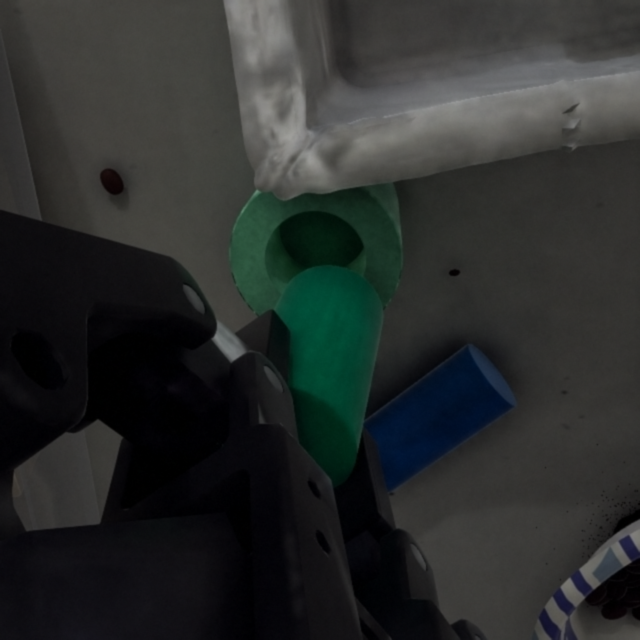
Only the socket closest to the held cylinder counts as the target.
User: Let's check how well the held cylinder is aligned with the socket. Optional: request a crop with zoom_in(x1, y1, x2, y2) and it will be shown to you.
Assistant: zoom_in(120, 140, 480, 500)
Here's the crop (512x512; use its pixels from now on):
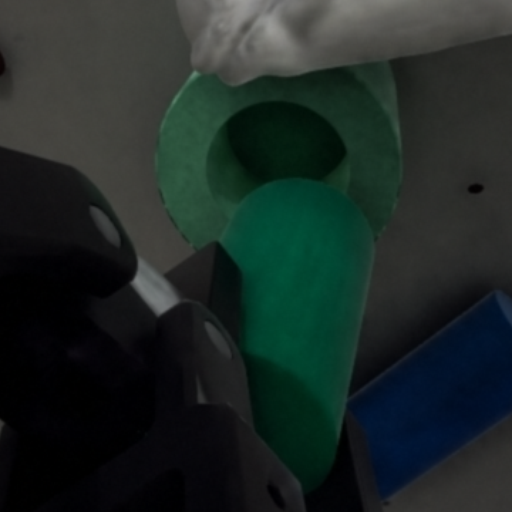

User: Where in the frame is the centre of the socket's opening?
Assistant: (277, 171)

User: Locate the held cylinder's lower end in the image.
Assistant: (300, 246)

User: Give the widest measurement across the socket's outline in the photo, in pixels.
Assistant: 144 px

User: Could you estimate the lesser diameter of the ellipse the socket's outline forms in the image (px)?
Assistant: 136 px

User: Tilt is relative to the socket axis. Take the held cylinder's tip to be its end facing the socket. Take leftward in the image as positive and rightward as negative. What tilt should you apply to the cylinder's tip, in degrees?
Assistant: 4°

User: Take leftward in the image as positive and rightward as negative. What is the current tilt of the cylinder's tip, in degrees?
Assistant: -4°

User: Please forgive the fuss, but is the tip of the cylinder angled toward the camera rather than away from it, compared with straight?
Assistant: Yes

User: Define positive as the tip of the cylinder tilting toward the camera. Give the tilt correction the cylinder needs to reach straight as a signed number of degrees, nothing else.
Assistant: -5

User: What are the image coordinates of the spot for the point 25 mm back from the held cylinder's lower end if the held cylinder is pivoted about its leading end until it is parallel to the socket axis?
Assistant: (290, 303)

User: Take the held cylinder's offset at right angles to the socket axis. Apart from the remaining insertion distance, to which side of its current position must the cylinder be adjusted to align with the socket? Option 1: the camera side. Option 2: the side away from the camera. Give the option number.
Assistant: 1

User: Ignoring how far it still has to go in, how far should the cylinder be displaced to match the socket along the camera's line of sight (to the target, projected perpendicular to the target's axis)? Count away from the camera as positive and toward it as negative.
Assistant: -7.2 mm

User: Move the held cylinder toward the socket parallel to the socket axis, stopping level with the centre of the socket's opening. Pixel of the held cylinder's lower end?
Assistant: (306, 211)

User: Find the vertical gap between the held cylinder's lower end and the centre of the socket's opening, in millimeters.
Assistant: 19.1 mm

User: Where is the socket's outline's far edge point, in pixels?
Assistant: (263, 236)
